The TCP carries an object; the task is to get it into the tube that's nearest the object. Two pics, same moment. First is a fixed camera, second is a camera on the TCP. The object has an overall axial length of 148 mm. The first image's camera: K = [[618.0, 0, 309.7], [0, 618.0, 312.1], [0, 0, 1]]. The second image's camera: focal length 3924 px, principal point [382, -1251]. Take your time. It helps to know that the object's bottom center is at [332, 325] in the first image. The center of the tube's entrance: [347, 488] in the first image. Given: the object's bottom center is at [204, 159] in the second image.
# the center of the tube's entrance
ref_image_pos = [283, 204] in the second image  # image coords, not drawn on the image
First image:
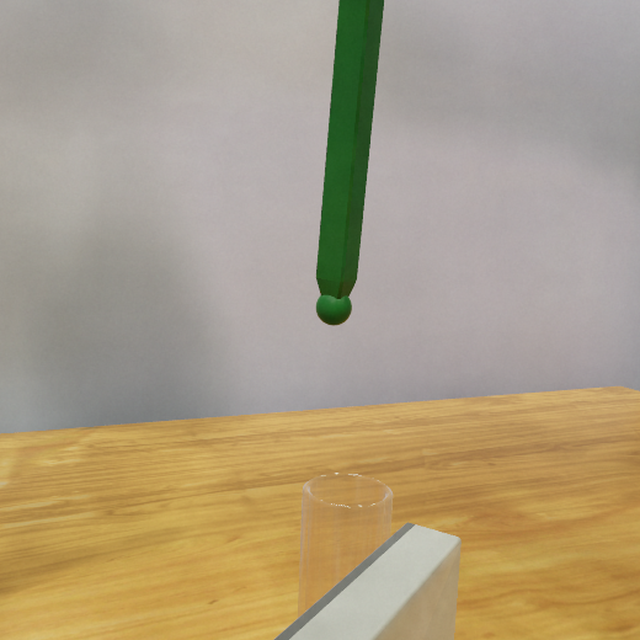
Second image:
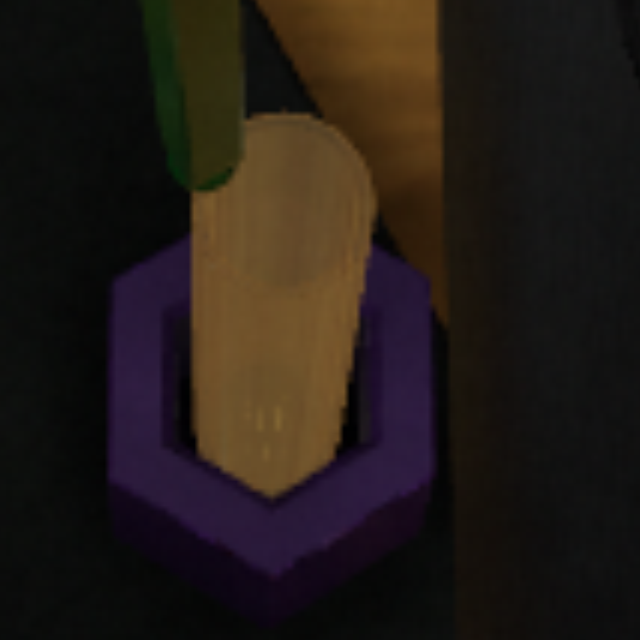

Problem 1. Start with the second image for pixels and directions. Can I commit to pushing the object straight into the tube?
Not yet. Tilt the object's back end 6° up in the image, pivoting on its bottom. Shift the object 5 mm right and 3 mm up in the image. Then slide it straight in.
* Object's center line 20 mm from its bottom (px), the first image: [346, 164]
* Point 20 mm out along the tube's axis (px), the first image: [354, 347]
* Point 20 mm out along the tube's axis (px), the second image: [289, 124]
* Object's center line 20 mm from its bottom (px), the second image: [199, 108]
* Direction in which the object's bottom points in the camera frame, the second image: [-0.03, 0.47, 0.88]
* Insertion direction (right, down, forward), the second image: [-0.04, 0.56, 0.82]
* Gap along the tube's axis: 24 mm
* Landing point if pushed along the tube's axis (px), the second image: [203, 251]
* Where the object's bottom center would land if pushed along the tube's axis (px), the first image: [323, 503]
